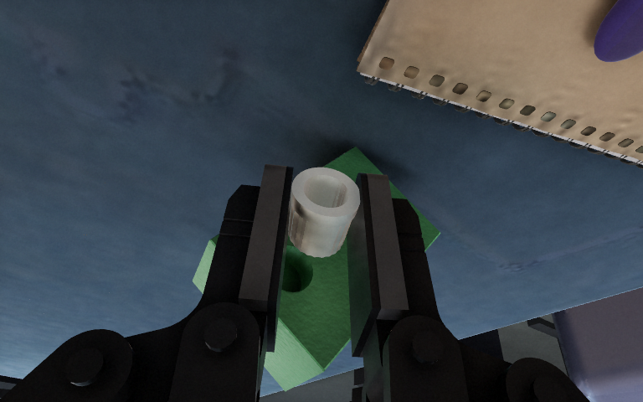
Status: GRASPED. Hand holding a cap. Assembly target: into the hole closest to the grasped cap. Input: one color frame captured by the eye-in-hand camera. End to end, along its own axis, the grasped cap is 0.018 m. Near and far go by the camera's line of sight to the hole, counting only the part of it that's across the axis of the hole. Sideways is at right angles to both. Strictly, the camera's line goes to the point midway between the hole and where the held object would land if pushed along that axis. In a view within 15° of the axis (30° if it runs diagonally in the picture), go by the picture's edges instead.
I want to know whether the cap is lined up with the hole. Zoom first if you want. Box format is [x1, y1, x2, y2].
[170, 120, 390, 340]
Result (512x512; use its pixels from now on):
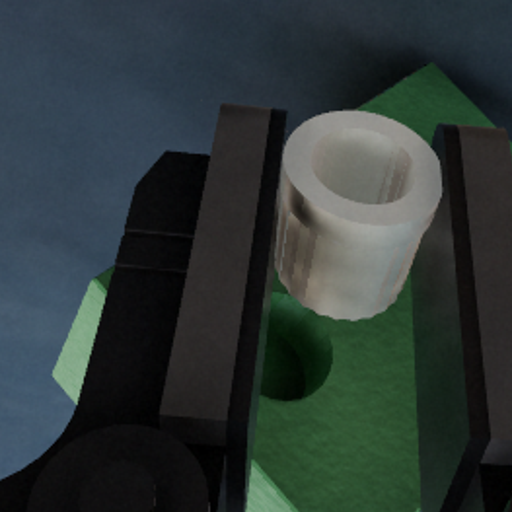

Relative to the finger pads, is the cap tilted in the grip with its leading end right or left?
Left

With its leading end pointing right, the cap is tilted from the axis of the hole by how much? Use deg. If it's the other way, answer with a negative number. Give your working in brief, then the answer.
Leading end at (337,276)
10 mm back along its center line: (353,217)
If it were straight, that would be at (375,232)
The difference has a component of 26.7 px left
At about 9.64 px/mm, that's 26.7 / 9.64 = 2.8 mm
Its back end leans asin(2.8 / 10) = 16° that way, so its leading end points right
Answer: 16

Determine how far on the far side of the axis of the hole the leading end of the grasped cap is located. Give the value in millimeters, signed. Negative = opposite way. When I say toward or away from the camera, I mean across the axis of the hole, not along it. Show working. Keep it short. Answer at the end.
Leading end at (337,276), hole at (278,344)
Gap along the axis ≈ 28.1 mm
Pushed straight in, it lands at (256,372)
Its miss has a component of 34.8 px towards the camera
Scale that way ≈ 6.48 px/mm
Offset = 34.8 / 6.48 = 5.4 mm
Answer: -5.4
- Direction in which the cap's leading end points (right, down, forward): [-0.17, 0.68, 0.71]
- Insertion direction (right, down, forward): [-0.40, 0.53, 0.75]
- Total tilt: 16°
